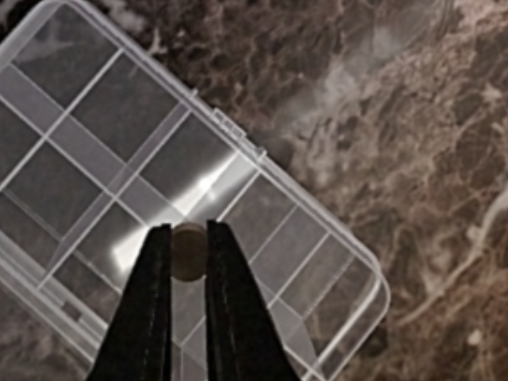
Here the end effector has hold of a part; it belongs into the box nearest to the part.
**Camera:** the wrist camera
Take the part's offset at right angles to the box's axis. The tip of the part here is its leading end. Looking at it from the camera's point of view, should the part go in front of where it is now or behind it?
front
